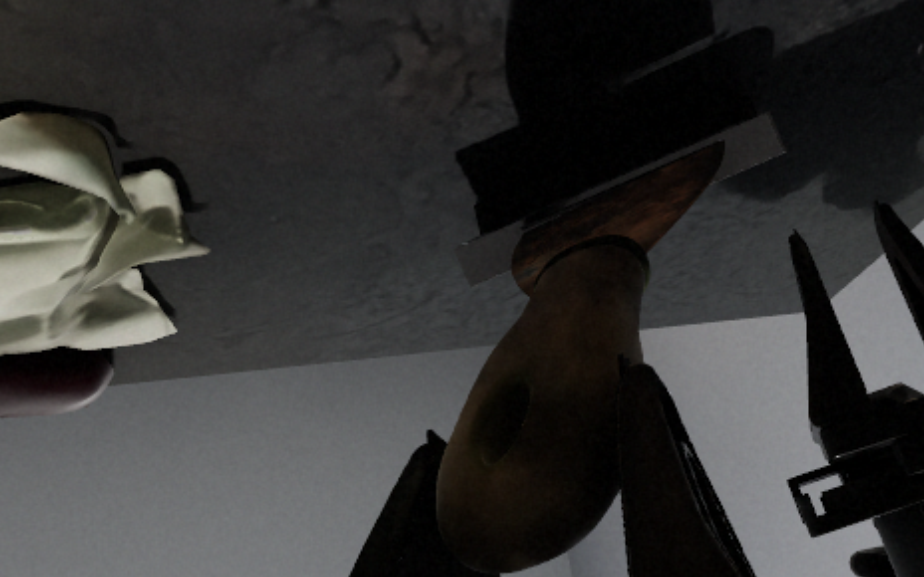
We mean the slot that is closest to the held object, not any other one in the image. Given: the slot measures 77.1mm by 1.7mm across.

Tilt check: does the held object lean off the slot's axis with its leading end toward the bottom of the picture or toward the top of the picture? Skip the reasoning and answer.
Up
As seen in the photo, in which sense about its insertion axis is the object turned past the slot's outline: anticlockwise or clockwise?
anticlockwise
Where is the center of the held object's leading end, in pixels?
(621, 187)
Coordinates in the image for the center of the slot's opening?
(621, 185)
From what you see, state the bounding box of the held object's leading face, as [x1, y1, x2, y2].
[525, 138, 723, 234]
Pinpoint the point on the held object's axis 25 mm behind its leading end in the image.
(617, 205)
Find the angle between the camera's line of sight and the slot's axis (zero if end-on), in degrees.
5
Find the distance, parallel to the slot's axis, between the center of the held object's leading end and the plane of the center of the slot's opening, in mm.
Can't tell exactly when looking along the axis: about 0 to 19 mm. A look from the side would settle it.
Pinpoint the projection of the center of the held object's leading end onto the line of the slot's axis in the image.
(620, 186)
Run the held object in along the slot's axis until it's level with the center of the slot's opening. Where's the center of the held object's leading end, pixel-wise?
(622, 187)
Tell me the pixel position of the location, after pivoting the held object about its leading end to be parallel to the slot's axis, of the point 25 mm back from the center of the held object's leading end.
(616, 193)
